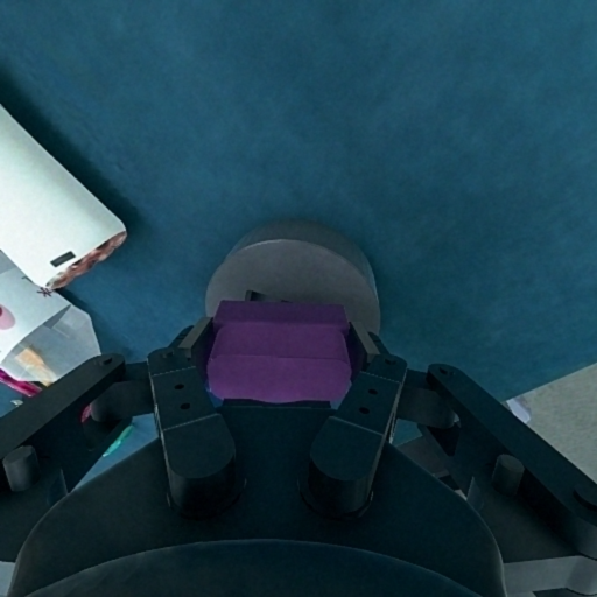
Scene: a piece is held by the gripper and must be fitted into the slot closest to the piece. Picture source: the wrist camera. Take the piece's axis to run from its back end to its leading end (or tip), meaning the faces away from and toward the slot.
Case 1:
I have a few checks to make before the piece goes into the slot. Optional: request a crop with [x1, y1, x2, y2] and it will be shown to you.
[120, 170, 400, 450]
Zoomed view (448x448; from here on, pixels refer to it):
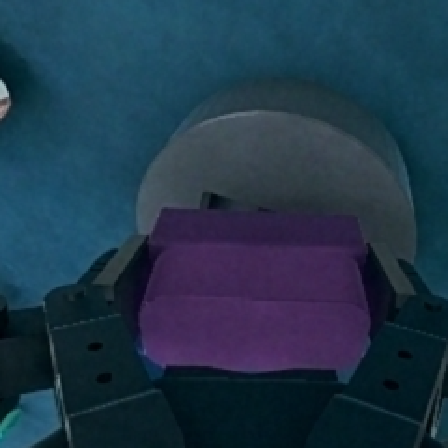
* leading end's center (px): (259,250)
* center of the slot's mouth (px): (272,244)
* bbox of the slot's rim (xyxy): [190, 190, 360, 292]
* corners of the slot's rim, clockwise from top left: (202,190), (360,236), (335,292), (190,251)
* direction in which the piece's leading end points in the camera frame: [-0.02, -0.55, 0.84]
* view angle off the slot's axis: 39°
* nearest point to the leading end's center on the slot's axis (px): (259,294)
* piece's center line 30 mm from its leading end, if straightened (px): (241,314)
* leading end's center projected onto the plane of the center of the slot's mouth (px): (272,202)
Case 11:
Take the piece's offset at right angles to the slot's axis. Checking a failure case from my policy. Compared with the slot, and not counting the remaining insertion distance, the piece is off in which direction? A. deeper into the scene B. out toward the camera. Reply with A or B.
B
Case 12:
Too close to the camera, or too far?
Too close.
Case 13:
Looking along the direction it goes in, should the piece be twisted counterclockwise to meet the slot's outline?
No.
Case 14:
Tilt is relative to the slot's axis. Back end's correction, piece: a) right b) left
b
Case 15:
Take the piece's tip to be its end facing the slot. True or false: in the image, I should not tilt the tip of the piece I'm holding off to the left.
True
